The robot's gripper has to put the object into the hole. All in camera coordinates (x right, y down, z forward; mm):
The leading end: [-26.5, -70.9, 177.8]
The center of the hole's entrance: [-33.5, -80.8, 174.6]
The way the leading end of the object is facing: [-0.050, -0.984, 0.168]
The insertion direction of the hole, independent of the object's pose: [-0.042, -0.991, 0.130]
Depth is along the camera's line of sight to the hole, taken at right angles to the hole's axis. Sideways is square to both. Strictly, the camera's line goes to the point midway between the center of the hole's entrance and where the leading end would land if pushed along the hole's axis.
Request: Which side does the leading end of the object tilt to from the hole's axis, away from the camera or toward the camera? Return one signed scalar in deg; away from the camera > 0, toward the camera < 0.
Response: +2
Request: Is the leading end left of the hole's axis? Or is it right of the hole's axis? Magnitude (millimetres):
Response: right, 7 mm
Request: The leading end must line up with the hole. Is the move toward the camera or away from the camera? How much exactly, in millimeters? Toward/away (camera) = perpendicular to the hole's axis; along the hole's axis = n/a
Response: toward, 3 mm
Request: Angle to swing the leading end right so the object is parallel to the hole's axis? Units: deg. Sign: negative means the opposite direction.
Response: 0
